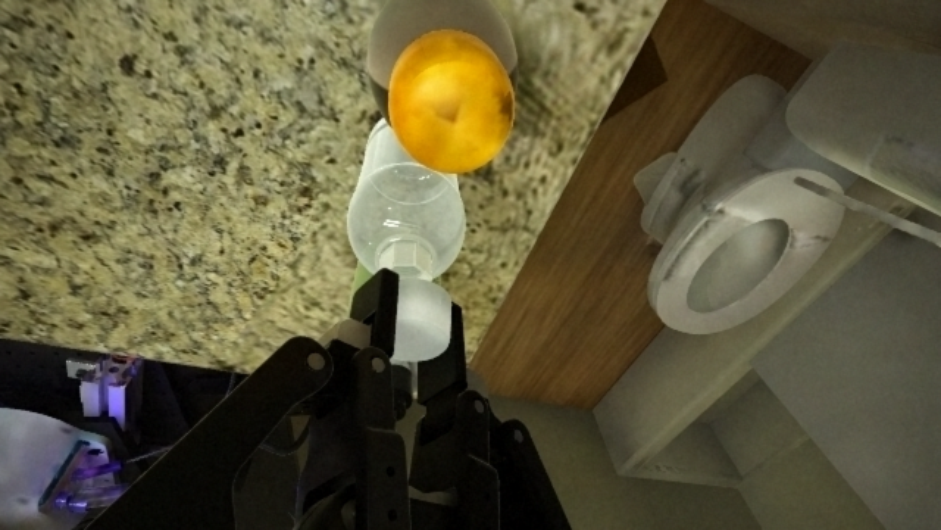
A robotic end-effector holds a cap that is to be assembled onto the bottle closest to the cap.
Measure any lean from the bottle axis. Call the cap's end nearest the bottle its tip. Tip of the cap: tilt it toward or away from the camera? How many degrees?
Away, 12°
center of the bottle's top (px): (405, 284)
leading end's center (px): (414, 301)
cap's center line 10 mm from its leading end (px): (412, 323)
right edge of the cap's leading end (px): (451, 304)
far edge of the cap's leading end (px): (414, 323)
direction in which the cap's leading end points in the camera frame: [-0.02, -0.74, 0.68]
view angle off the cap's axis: 53°
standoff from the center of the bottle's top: 13 mm
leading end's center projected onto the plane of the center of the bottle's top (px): (415, 282)
